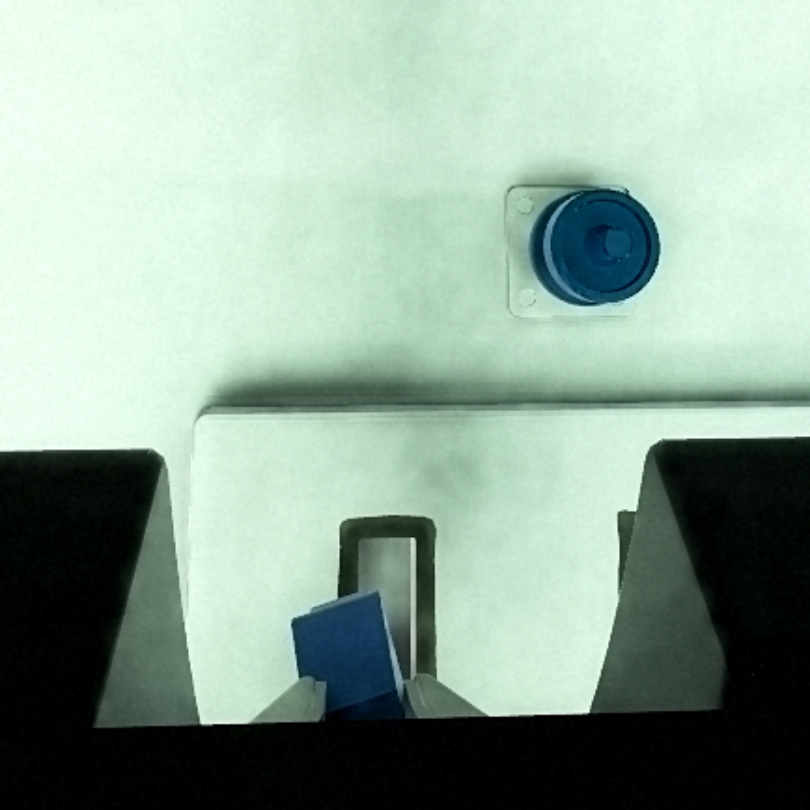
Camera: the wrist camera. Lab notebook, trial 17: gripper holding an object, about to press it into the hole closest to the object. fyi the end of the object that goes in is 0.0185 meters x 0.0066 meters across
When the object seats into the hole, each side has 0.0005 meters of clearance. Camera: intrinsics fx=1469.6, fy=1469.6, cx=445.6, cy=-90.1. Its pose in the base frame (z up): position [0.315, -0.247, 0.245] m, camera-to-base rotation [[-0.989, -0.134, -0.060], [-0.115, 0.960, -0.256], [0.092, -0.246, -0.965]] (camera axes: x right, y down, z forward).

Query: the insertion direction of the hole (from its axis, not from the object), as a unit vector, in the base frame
[0.00, 0.00, -1.00]
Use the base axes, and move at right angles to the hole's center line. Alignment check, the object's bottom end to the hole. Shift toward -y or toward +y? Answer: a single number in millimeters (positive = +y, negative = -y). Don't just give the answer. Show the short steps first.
Move to the right ≈ 3.9 mm, along [-0.99, -0.12, 0.00]
Move toward the bottom of the picture ≈ -2.3 mm, along [-0.12, 0.99, 0.00]
y: 3.9 × -0.12 + -2.3 × 0.99 = -2.7 mm
Answer: -2.7
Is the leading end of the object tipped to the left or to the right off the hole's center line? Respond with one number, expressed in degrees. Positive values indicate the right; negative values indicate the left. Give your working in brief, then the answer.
Leading end at (361, 685)
10 mm back along its center line: (362, 711)
If it were straight, that would be at (364, 710)
The difference has a component of 2.2 px to the left
At about 9.61 px/mm, that's 2.2 / 9.61 = 0.2 mm
Its tail end leans asin(0.2 / 10) = 1° that way, so its leading end points to the right
Answer: 1
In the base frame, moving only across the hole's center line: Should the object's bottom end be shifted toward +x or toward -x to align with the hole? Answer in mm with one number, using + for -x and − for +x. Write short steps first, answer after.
Move to the right ≈ 3.9 mm, along [-0.99, -0.12, 0.00]
Move toward the bottom of the picture ≈ -2.3 mm, along [-0.12, 0.99, 0.00]
x: 3.9 × -0.99 + -2.3 × -0.12 = -3.6 mm
Answer: 3.6
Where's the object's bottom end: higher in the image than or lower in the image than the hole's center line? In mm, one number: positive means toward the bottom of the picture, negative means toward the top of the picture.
2.3
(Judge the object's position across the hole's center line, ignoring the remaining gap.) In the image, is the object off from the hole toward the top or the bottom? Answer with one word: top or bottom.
bottom
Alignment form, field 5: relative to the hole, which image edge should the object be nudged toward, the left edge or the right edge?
Right edge
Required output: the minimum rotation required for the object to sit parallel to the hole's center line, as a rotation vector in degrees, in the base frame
[1, -1, 0]
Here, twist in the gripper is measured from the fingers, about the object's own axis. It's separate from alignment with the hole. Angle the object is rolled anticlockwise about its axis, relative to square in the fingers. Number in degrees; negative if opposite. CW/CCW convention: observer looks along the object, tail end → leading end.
16
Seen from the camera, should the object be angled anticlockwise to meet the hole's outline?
No
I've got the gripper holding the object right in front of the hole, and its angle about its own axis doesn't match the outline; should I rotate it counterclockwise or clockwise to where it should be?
Rotate it 16° clockwise.
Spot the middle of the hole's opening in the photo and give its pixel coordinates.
(387, 621)
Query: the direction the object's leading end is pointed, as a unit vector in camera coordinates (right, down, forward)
[-0.07, 0.24, 0.97]
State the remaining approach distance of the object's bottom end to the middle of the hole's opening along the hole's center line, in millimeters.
Unclear from nearly end-on: about 10 to 32 mm. A side view would settle it.
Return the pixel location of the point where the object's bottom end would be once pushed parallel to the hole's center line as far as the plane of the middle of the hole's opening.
(355, 642)
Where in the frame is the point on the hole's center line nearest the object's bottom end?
(396, 661)
